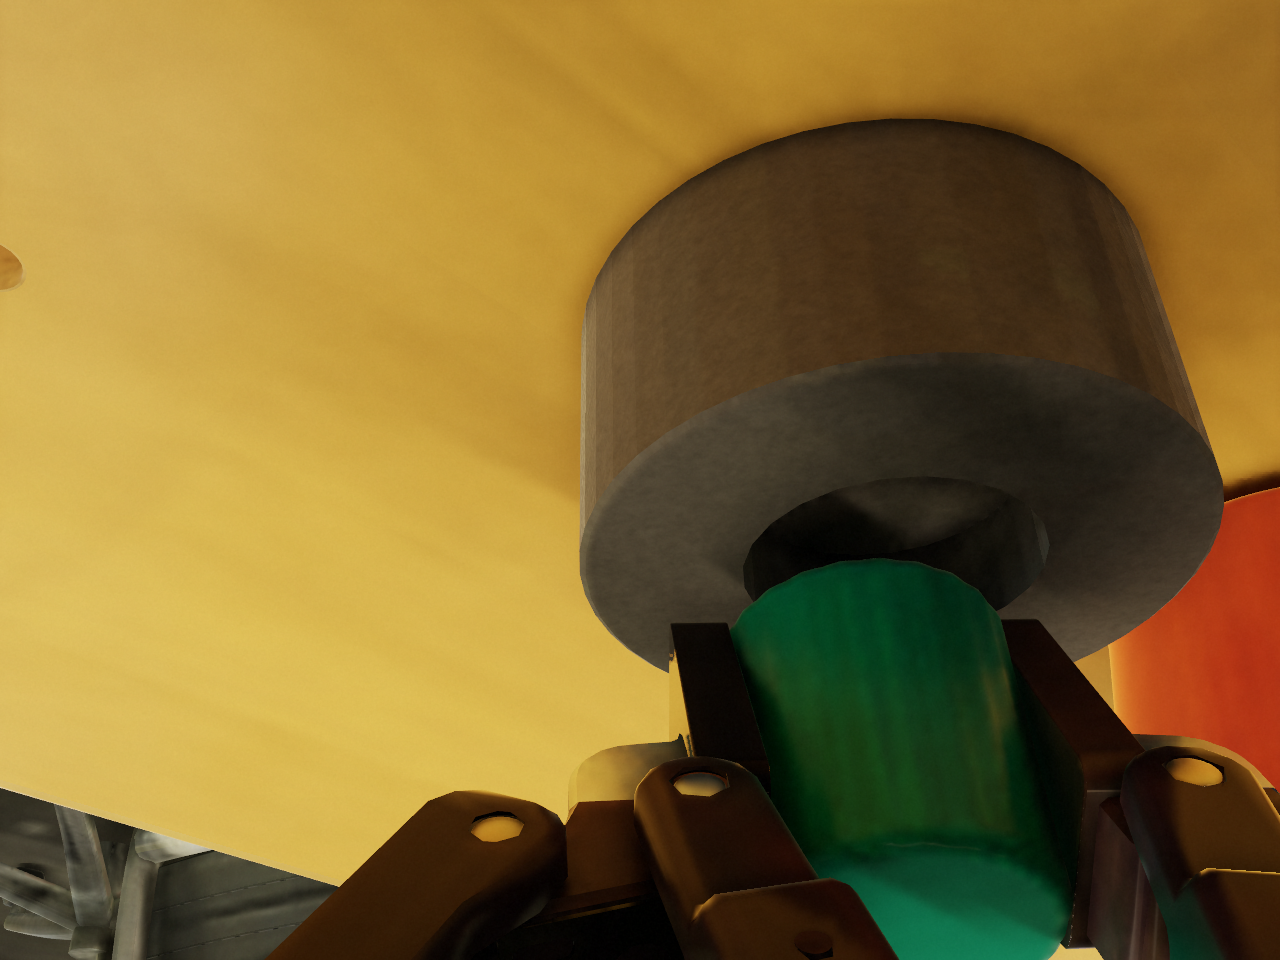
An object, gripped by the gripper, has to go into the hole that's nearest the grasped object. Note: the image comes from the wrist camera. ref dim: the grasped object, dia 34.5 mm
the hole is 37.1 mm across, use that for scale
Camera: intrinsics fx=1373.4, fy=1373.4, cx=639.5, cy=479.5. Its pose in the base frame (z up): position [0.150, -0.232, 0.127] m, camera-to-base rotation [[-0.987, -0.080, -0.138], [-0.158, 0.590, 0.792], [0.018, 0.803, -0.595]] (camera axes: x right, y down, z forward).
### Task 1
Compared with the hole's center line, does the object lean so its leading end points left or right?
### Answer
Left
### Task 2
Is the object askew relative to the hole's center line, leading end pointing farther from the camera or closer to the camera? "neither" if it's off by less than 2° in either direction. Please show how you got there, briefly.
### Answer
If it were straight, the object would be seen about 61° from end-on
It's seen about 48° from end-on
Its back end leans 61 - 48 = 13° closer to the camera, so its leading end points farther from the camera
=> Farther
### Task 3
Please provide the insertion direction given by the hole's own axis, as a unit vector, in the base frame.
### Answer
[0.00, 0.00, -1.00]
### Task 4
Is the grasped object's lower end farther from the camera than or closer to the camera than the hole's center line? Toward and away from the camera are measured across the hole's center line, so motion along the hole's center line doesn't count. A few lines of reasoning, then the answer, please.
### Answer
Leading end at (859, 653), hole at (894, 566)
Gap along the axis ≈ 9.7 mm
Pushed straight in, it lands at (850, 585)
Its miss has a component of 13.6 px farther from the camera
Scale that way ≈ 4.25 px/mm
Offset = 13.6 / 4.25 = 3.2 mm
=> Farther
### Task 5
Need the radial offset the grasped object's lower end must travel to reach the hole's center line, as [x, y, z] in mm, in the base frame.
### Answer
[-4.1, -5.0, 0.0]
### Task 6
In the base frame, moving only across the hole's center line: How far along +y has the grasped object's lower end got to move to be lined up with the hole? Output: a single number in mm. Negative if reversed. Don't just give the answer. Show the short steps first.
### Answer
Move right ≈ 5.6 mm, along [-0.93, -0.36, 0.00]
Move farther from the camera ≈ -3.2 mm, along [-0.36, 0.93, 0.00]
y: 5.6 × -0.36 + -3.2 × 0.93 = -5.0 mm
=> -5.0
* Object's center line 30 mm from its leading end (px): (898, 867)
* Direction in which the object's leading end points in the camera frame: [-0.01, -0.65, 0.76]
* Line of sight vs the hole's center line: 58°
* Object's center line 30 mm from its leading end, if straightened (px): (890, 896)
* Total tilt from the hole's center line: 13°
